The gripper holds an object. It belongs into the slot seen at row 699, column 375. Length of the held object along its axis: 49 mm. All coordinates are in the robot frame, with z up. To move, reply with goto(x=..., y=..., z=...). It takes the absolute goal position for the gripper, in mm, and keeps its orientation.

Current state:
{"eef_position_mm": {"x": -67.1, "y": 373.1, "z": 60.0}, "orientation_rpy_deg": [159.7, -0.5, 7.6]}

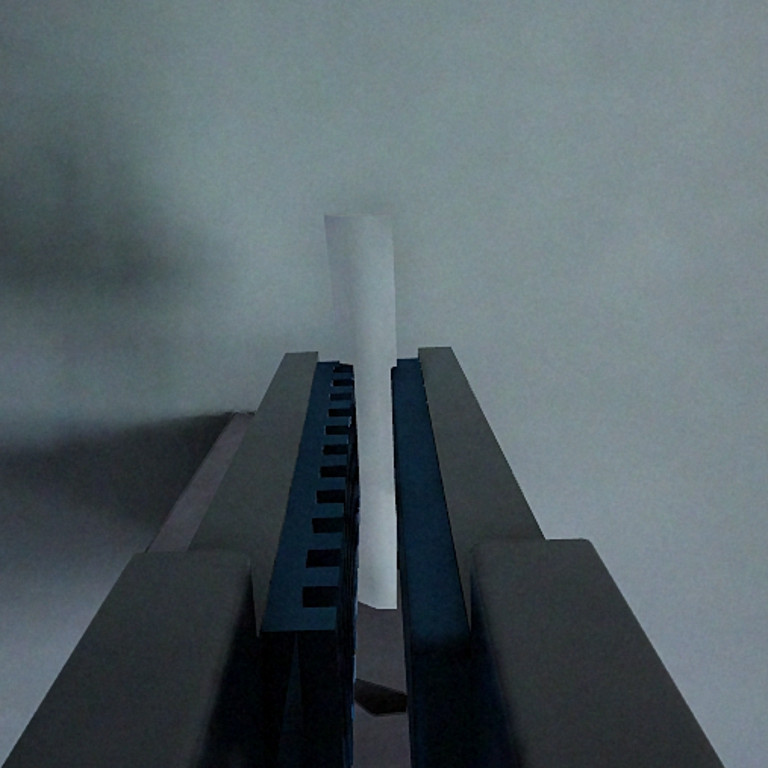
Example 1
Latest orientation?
[159.7, -0.5, 7.6]

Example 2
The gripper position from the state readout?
{"x": -67.1, "y": 373.1, "z": 60.0}

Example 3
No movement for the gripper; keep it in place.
goto(x=-67.1, y=373.1, z=60.0)
